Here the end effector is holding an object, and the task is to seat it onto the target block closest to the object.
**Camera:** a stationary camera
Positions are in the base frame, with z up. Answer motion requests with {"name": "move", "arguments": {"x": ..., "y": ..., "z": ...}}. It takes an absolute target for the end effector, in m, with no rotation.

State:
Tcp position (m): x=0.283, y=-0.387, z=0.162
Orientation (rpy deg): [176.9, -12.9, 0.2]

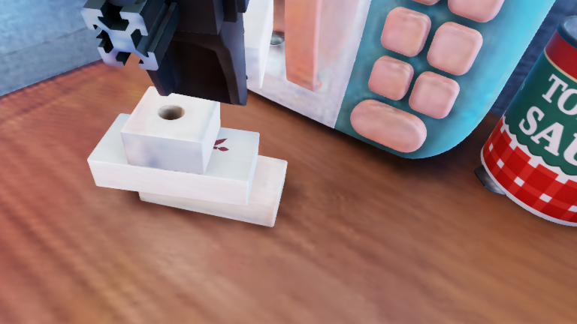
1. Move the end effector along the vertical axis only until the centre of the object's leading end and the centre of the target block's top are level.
{"name": "move", "arguments": {"x": 0.283, "y": -0.387, "z": 0.135}}
